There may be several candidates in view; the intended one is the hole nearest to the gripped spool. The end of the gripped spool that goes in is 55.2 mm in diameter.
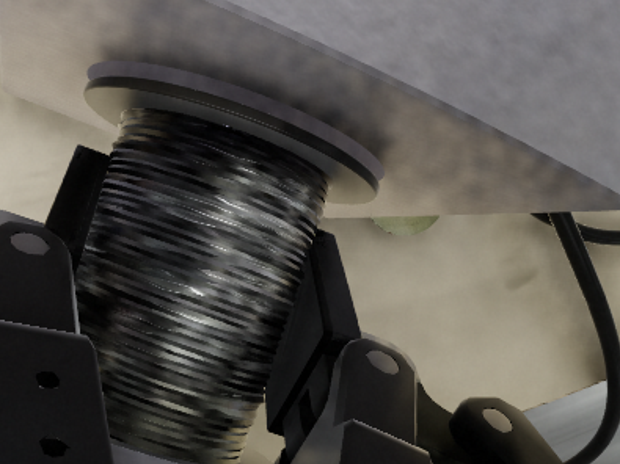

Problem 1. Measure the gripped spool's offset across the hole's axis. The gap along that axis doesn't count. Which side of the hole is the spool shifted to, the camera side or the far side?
The camera side, 6.3 mm.
